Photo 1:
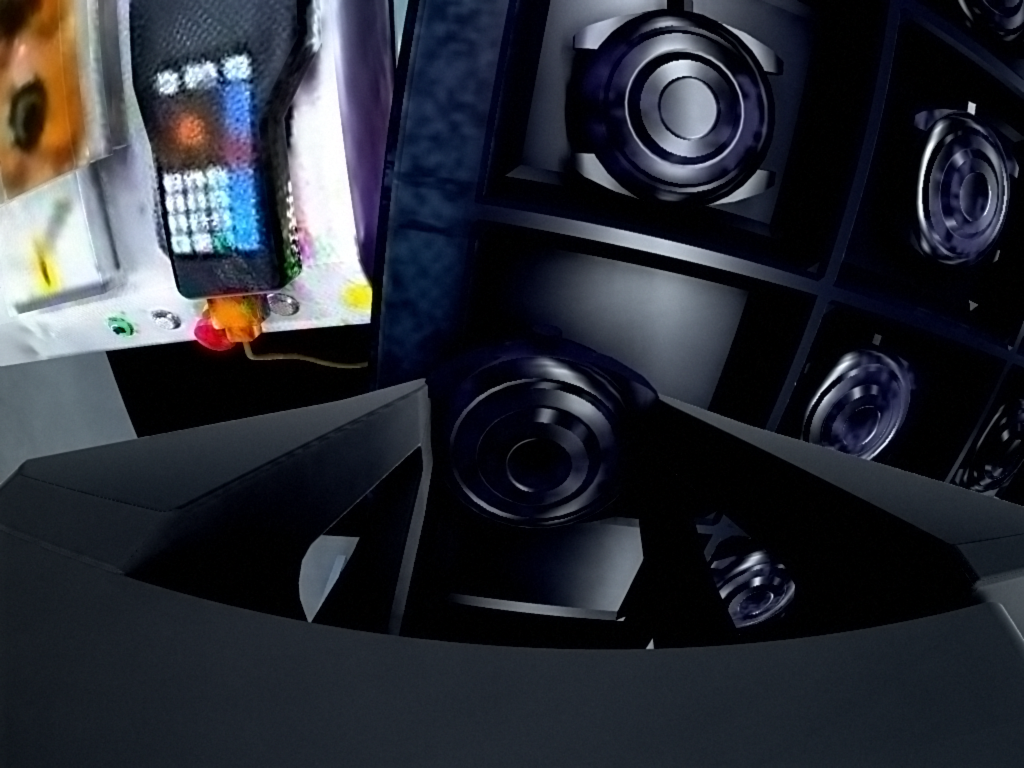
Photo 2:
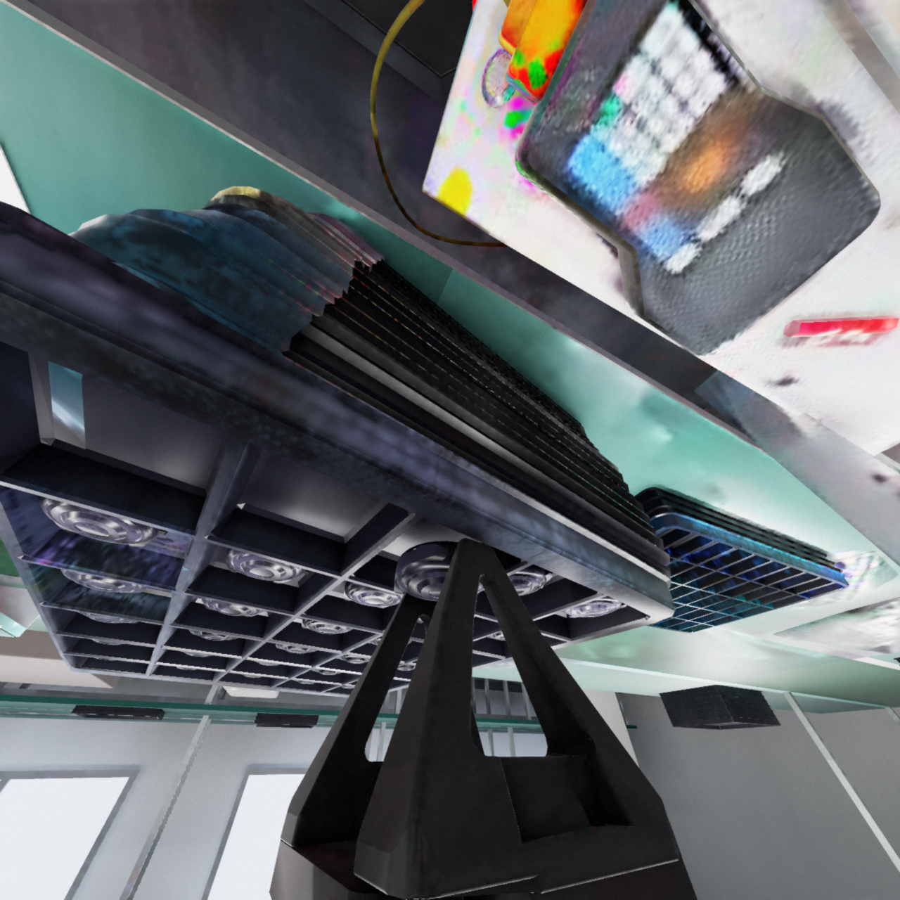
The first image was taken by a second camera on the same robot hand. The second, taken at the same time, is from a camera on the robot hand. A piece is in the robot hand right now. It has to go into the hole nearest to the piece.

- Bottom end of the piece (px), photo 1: (537, 426)
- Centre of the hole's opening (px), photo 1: (621, 400)
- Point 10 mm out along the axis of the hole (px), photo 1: (629, 427)
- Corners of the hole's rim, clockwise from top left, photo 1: (473, 220), (815, 296), (716, 525), (437, 490)
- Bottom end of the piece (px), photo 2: (443, 562)
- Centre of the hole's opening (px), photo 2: (434, 570)
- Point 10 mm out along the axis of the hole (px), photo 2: (433, 591)
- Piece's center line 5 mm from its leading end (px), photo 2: (443, 574)
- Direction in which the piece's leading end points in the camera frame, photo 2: [-0.01, -0.67, 0.74]
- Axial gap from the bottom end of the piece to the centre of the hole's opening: 4.1 mm
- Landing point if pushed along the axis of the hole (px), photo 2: (443, 554)
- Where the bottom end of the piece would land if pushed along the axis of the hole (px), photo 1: (537, 416)
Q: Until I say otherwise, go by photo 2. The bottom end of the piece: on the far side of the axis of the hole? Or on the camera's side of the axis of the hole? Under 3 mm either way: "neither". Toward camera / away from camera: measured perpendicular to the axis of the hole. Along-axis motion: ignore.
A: Camera's side
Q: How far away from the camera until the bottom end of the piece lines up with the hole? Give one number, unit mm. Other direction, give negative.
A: 16.7
